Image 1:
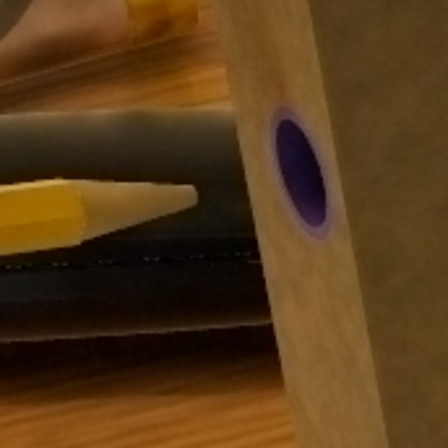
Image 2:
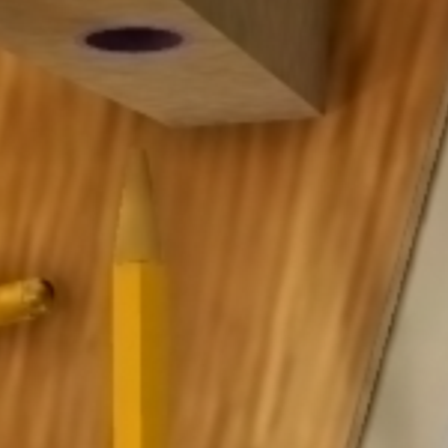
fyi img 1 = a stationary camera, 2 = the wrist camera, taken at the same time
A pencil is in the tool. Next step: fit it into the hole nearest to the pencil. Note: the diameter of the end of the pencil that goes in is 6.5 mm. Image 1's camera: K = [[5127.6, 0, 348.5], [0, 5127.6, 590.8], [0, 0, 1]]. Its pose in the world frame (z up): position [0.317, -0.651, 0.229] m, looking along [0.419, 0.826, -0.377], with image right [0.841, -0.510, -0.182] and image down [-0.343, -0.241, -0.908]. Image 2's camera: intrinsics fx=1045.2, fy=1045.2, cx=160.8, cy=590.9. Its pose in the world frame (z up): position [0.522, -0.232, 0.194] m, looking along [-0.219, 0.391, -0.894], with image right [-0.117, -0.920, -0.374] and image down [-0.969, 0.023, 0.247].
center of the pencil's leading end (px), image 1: (193, 195)
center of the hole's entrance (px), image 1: (301, 173)
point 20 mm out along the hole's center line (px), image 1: (133, 227)
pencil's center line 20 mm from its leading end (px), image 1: (23, 217)
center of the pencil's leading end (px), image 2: (138, 150)
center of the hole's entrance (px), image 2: (134, 40)
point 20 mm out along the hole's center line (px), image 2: (137, 212)
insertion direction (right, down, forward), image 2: [-0.01, -0.97, -0.26]
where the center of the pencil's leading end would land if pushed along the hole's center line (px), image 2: (135, 36)
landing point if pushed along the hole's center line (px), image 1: (301, 161)
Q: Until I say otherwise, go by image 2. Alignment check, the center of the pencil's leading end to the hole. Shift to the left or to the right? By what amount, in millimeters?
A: left, 0.2 mm
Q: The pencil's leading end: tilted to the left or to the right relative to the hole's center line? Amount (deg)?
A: right, 1°
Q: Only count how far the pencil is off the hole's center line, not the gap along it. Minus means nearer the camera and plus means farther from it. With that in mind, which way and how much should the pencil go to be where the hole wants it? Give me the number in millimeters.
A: +1.8 mm
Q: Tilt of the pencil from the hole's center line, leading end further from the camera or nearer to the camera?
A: further
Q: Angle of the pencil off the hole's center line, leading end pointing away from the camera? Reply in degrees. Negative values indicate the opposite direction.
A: +12
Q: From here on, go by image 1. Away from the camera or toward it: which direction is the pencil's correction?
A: Away from the camera.
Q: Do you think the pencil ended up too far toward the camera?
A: Yes
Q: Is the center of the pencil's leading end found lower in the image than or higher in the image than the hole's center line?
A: higher
